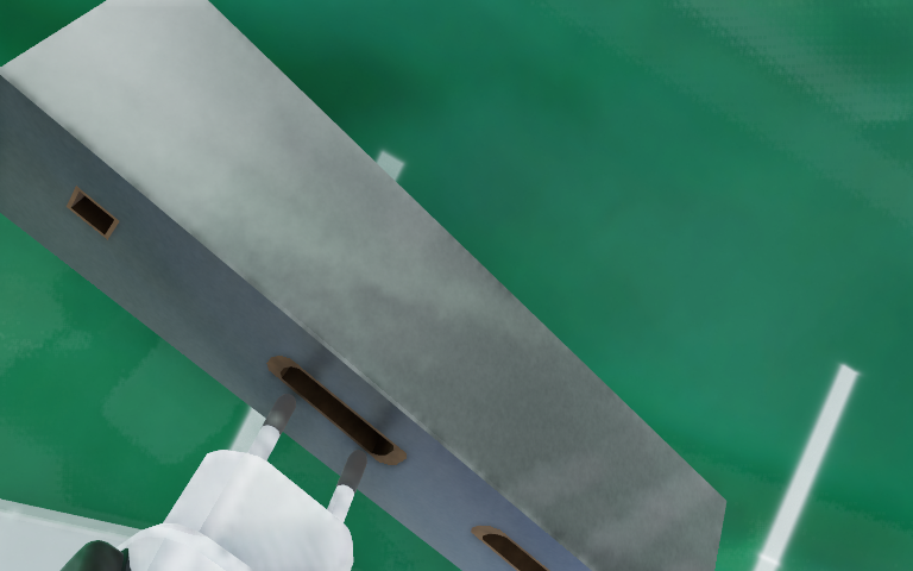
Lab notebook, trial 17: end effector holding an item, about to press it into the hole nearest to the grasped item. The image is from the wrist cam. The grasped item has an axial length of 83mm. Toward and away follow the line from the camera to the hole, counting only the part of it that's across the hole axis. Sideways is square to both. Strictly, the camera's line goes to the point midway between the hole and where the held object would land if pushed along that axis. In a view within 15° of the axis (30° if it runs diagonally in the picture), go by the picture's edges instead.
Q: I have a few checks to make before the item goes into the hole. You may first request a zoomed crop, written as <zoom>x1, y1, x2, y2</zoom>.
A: <zoom>180, 291, 460, 571</zoom>
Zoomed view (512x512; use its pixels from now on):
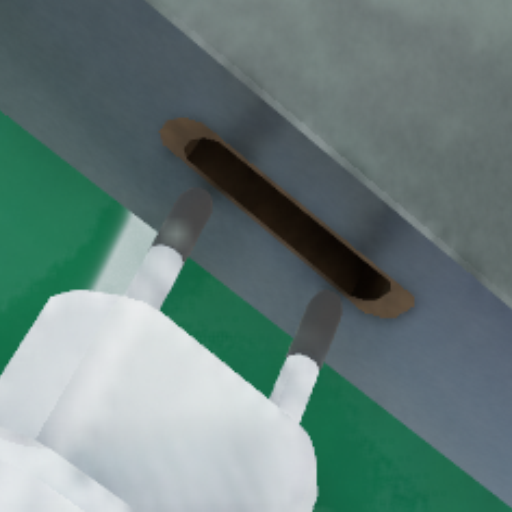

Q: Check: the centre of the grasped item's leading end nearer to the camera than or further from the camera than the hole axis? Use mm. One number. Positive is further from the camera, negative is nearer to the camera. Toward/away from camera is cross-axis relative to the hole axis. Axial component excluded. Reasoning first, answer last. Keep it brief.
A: Leading end at [266, 245], hole at [289, 221]
Gap along the axis ≈ 0.6 mm
Pushed straight in, it lands at [269, 241]
Its miss has a component of 27.0 px further from the camera
Scale that way ≈ 3.97 px/mm
Offset = 27.0 / 3.97 = 6.8 mm
=> 6.8

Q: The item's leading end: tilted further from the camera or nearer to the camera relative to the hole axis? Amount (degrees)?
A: further, 16°

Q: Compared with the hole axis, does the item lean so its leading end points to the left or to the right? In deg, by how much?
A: left, 5°
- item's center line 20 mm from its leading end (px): [194, 399]
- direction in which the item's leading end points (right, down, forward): [0.20, -0.57, 0.80]
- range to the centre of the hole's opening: 13.7 cm
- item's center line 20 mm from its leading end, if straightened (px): [164, 411]
